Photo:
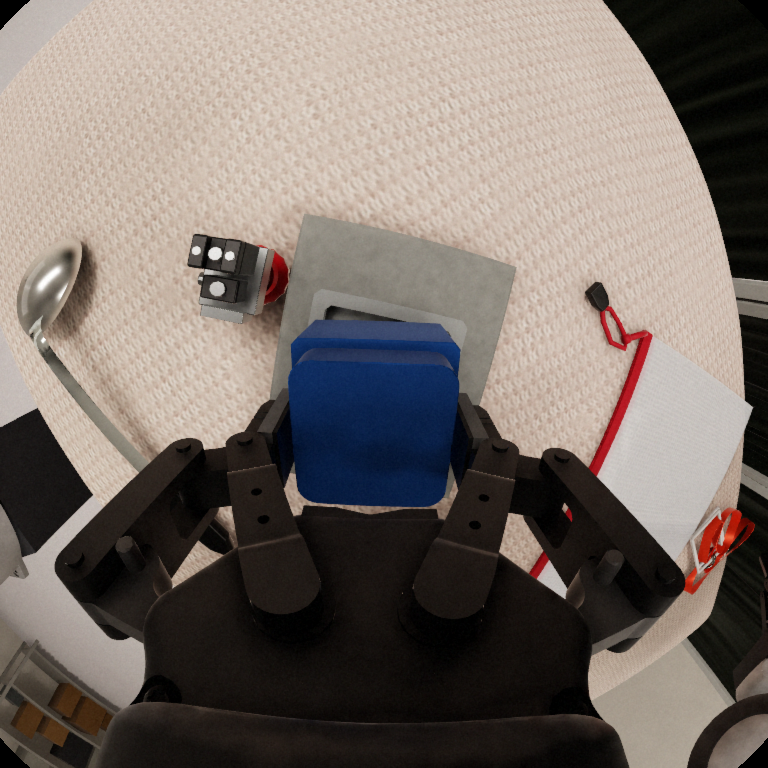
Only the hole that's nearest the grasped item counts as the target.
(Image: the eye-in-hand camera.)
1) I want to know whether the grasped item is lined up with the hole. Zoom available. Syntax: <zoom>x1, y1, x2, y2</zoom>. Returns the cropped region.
<zoom>210, 220, 510, 520</zoom>
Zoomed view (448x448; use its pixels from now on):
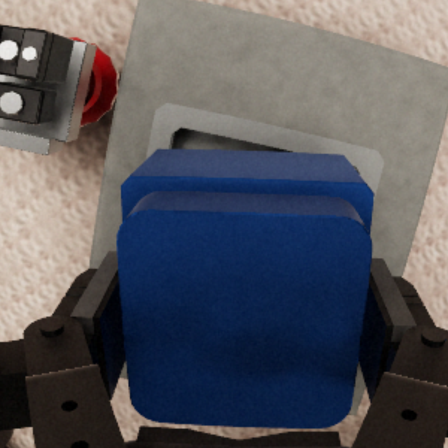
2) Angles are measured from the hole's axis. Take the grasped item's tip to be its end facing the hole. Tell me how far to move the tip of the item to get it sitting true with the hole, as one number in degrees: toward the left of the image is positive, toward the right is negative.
5°
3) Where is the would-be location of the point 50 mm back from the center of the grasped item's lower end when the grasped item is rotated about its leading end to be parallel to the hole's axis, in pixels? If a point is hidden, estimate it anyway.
(258, 310)
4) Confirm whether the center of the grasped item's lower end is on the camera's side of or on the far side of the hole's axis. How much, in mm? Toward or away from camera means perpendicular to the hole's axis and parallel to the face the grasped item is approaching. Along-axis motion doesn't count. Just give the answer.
Camera's side, 0.4 mm
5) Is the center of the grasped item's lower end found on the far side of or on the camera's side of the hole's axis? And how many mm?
Camera's side, 0.4 mm
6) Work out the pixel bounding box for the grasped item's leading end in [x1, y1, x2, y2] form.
[150, 148, 350, 336]
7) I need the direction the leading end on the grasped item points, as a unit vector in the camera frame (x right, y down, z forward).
[0.00, -0.35, 0.94]
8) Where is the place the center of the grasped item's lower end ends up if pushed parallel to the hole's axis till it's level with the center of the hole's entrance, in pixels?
(246, 241)
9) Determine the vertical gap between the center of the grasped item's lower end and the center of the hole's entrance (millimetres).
7.3 mm
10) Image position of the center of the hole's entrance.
(248, 242)
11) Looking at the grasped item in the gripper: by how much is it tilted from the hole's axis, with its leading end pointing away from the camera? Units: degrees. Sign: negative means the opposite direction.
-4
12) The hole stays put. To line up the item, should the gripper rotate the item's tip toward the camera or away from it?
Rotate the tip 4° away from the camera.
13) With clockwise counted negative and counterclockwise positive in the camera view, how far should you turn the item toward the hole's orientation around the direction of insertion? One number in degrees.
-11°
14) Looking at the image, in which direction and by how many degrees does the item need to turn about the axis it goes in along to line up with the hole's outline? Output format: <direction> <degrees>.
clockwise 11
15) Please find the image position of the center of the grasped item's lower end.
(247, 248)
